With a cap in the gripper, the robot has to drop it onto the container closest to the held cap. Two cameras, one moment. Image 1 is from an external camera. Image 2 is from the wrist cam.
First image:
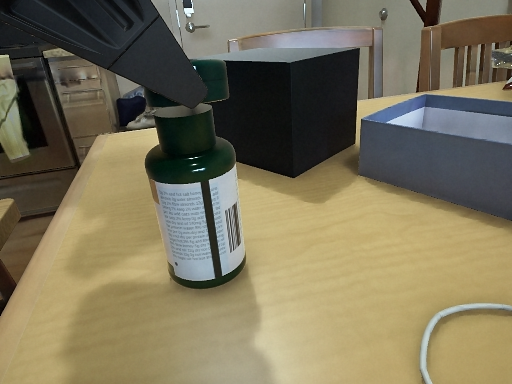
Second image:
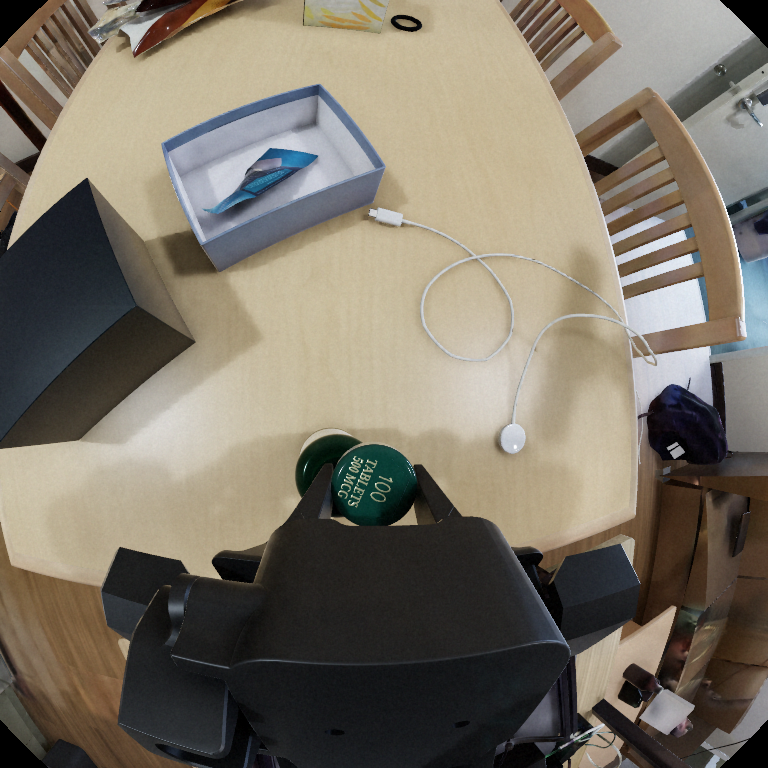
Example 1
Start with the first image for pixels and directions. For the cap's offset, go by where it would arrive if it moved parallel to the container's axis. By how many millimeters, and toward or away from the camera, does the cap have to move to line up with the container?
15 mm away from the camera.
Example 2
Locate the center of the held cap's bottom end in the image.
x=189, y=102
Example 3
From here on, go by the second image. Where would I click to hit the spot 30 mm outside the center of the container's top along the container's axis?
x=347, y=500
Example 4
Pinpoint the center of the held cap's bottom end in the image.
x=373, y=480
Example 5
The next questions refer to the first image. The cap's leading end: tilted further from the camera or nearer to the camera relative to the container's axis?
nearer
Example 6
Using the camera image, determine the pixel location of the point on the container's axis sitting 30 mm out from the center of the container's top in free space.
x=173, y=49
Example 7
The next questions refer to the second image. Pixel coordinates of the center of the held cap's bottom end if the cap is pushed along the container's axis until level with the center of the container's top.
x=370, y=477
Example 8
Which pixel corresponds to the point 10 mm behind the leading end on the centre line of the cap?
x=373, y=484
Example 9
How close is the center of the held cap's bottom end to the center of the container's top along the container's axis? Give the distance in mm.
6 mm
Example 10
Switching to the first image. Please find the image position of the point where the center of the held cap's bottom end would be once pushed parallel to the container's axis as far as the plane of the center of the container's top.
x=191, y=115
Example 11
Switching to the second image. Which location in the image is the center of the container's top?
x=341, y=486
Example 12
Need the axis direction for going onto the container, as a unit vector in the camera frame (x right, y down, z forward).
[-0.20, 0.08, 0.98]
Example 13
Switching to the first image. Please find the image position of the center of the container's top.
x=183, y=109
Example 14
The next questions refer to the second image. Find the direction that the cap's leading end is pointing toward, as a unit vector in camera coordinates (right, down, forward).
[-0.07, 0.07, 1.00]
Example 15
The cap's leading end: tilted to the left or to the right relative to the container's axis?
right
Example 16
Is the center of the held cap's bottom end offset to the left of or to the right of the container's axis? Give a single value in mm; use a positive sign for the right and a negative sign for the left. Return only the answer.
15
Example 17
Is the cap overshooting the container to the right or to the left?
right
